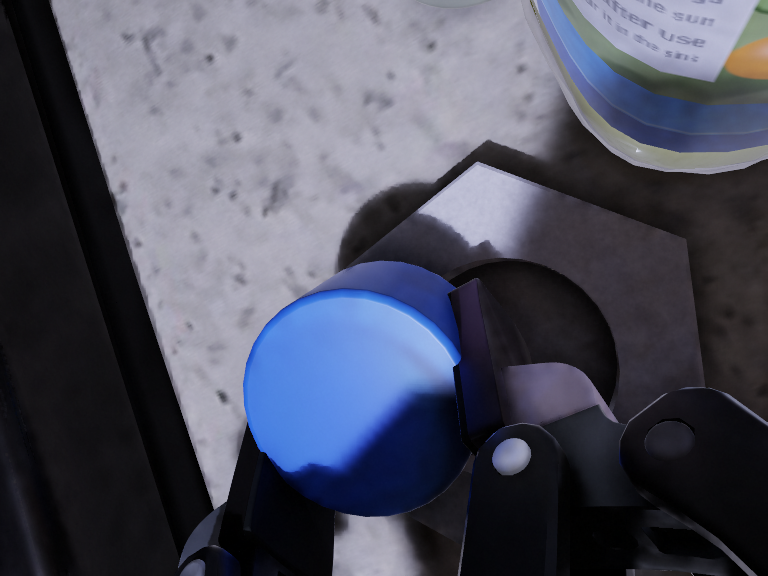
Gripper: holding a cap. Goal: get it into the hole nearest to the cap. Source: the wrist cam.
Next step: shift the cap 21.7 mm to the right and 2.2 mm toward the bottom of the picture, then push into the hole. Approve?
No. Tilt the cap's tail end 3° to the left and 14° toward the top of the picture, pivoting on its leading end. Then make that move, and push it straight in.
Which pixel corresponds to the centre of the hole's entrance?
(501,368)
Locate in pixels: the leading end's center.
(391,358)
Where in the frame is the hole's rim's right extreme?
(619,373)
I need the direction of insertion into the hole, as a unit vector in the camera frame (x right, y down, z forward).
[0.31, 0.01, 0.95]
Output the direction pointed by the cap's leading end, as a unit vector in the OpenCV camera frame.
[0.25, -0.23, 0.94]
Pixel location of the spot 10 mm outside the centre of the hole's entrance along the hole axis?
(494,374)
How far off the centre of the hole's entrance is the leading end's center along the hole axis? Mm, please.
Can't tell exactly when looking along the axis: about 6 to 20 mm. A side view would settle it.
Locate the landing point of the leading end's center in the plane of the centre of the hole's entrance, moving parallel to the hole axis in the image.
(401,355)
